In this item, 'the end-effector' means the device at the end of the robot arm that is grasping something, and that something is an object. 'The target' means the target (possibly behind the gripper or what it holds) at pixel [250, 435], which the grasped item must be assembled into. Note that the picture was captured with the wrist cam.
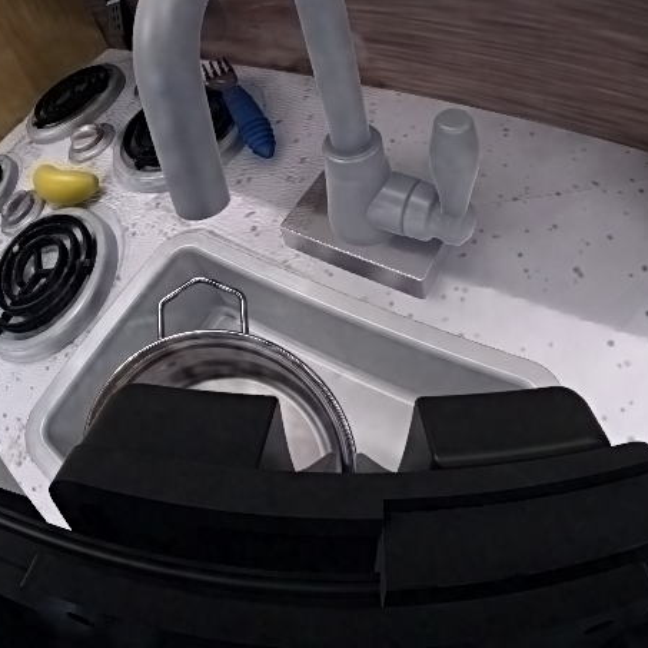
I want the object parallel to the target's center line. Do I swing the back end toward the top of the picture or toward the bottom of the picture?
Up
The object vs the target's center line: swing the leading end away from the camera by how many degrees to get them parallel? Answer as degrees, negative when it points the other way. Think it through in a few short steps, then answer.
Leading end at (230, 466)
10 mm back along its center line: (223, 466)
If it were straight, that would be at (220, 461)
The difference has a component of 5.3 px nearer to the camera
At about 2.42 px/mm, that's 5.3 / 2.42 = 2.2 mm
Its back end leans asin(2.2 / 10) = 13° that way, so its leading end points further from the camera
Final answer: -13
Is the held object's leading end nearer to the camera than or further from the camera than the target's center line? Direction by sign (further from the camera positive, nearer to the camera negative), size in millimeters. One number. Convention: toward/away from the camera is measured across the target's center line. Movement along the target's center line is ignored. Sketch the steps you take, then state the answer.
Leading end at (230, 466), target at (250, 435)
Gap along the axis ≈ 37.3 mm
Pushed straight in, it lands at (261, 479)
Its miss has a component of 30.8 px nearer to the camera
Scale that way ≈ 1.96 px/mm
Offset = 30.8 / 1.96 = 15.7 mm
Final answer: -15.7
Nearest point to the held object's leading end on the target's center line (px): (219, 415)
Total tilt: 14 degrees
